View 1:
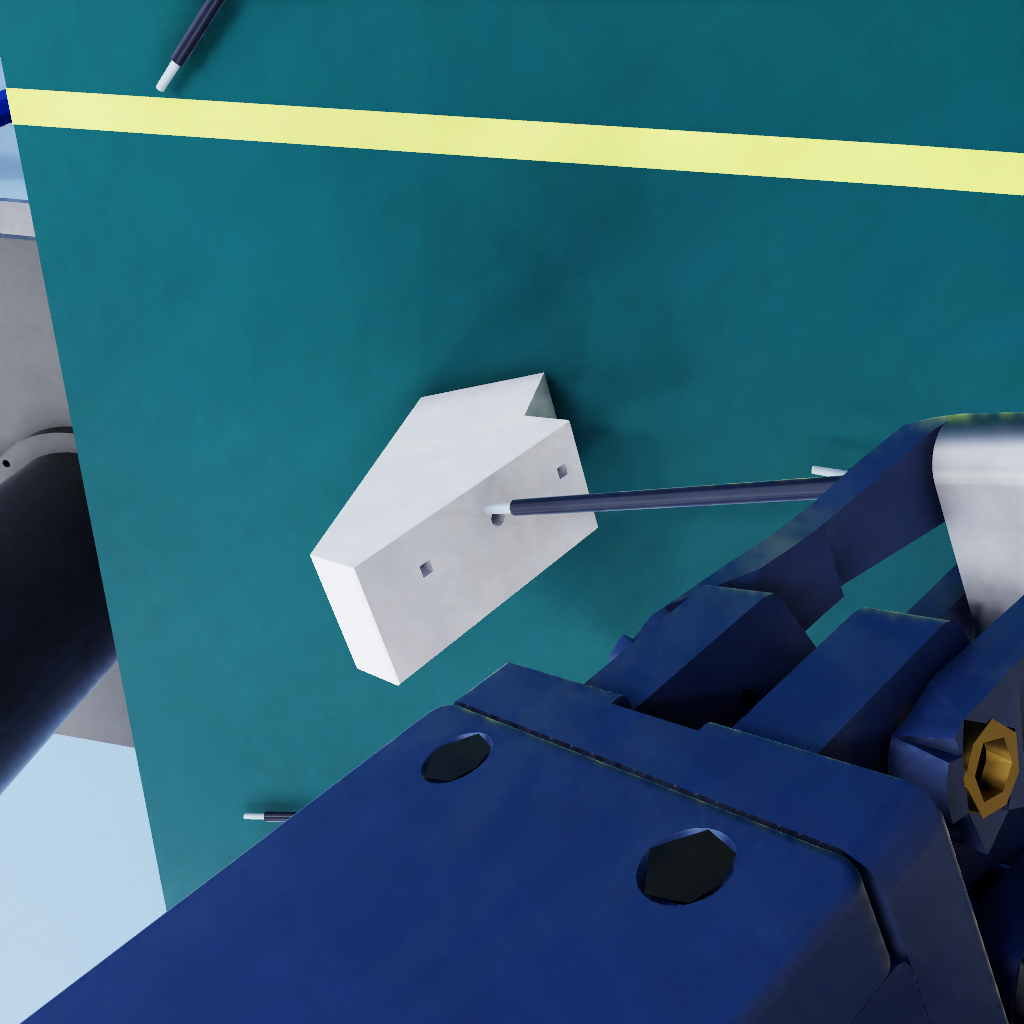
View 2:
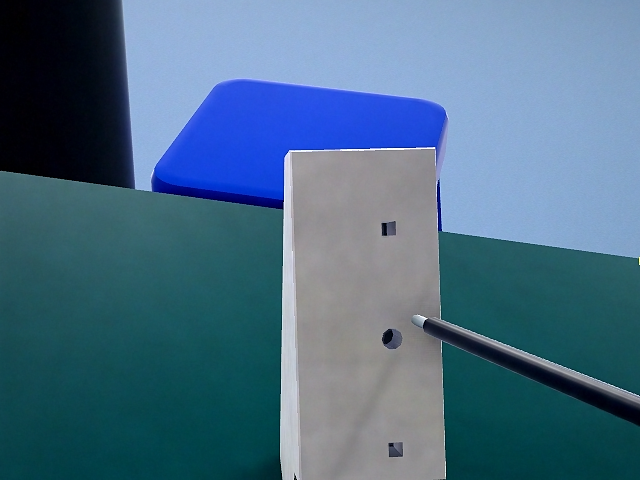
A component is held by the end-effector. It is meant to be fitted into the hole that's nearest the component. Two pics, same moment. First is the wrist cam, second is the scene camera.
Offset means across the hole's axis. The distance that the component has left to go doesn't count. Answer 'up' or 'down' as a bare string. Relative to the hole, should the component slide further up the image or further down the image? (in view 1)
down
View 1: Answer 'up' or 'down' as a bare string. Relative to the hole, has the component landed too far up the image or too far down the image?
up
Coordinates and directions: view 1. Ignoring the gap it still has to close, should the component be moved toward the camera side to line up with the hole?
No
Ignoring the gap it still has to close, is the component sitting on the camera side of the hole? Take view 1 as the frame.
Yes
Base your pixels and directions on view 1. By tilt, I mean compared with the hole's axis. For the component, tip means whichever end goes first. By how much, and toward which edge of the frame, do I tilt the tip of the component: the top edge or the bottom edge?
10° toward the top edge
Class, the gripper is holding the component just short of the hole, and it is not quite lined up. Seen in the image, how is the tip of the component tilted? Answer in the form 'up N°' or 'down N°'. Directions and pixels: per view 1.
down 10°
